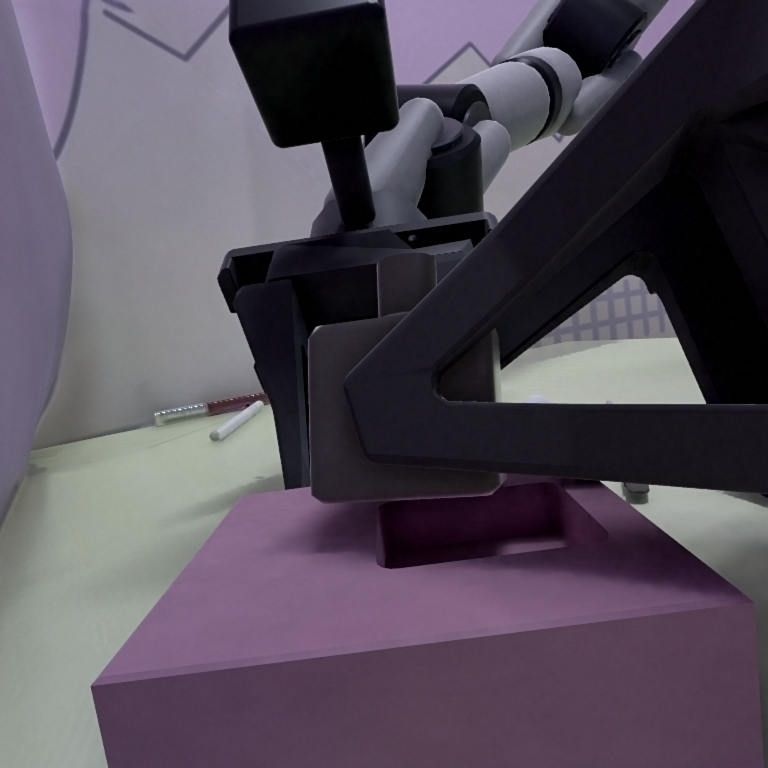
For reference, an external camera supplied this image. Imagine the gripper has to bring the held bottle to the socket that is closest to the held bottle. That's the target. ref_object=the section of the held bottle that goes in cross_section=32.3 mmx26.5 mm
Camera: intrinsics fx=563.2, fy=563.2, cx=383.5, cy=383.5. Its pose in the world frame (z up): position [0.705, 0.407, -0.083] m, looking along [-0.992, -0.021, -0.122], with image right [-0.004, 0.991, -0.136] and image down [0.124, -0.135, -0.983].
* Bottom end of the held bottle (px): (416, 494)
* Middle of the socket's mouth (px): (478, 519)
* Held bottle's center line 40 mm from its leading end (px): (400, 282)
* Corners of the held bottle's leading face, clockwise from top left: (306, 505), (355, 494), (508, 486), (500, 495)
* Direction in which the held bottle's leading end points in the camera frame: [0.07, 0.99, -0.14]
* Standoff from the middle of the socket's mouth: 0.005 m
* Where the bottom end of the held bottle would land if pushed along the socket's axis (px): (419, 520)

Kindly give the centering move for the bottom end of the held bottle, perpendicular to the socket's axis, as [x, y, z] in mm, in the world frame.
[3.0, 10.3, 0.0]

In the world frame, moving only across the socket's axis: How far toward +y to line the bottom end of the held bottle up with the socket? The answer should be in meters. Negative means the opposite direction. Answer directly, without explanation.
+0.010

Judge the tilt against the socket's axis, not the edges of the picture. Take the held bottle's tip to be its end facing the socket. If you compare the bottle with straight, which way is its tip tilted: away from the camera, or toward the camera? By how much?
Toward the camera, 15 degrees

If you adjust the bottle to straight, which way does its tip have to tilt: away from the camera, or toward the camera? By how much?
Away from the camera, 15 degrees

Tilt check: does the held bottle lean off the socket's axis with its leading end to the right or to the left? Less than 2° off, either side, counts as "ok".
Left

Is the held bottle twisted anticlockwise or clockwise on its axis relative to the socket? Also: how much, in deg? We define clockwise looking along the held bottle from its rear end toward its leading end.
Clockwise, 13°

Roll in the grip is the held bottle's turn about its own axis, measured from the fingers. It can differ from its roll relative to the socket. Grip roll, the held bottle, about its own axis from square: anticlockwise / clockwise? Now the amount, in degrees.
Anticlockwise, 1°

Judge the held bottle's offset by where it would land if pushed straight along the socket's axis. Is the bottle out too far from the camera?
Yes

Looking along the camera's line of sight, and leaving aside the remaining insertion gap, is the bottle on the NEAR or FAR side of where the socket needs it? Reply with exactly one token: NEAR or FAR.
FAR

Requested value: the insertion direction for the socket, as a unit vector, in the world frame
[0.00, 0.00, -1.00]

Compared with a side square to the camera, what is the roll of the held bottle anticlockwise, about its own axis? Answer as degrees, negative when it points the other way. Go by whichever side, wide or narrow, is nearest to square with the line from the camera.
-12
